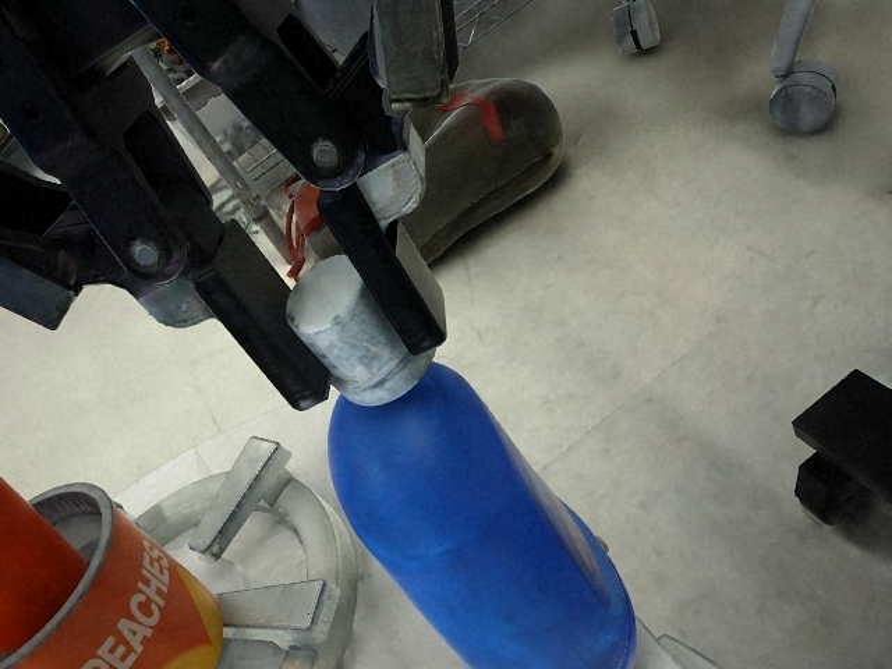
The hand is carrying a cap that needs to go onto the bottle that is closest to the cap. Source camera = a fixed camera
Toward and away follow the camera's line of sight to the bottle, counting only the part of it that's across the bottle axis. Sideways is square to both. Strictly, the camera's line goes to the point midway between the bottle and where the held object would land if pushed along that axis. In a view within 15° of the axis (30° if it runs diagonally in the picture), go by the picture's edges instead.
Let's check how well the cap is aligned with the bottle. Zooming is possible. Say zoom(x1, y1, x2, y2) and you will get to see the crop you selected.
zoom(260, 220, 540, 500)
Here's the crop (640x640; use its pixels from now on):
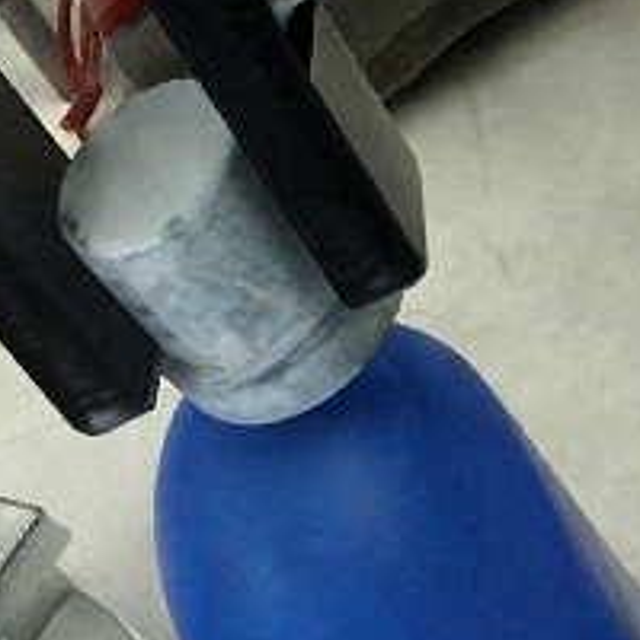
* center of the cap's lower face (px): [291, 309]
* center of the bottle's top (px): [252, 398]
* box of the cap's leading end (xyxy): [179, 198, 409, 427]
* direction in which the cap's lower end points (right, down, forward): [0.48, 0.53, 0.70]
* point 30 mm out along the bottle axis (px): [86, 189]
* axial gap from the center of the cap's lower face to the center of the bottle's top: 5.8 mm
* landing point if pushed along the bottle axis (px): [319, 346]
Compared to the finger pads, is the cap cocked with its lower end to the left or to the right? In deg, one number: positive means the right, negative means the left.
1
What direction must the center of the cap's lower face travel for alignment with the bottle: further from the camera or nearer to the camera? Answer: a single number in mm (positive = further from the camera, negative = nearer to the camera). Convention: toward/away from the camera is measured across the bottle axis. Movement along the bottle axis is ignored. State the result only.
-0.2
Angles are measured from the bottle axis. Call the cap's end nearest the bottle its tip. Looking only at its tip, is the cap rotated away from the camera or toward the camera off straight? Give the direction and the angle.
Away from the camera, 5°
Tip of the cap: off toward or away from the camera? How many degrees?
Away, 5°
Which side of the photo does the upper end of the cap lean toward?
The left.
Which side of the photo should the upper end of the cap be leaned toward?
The right.
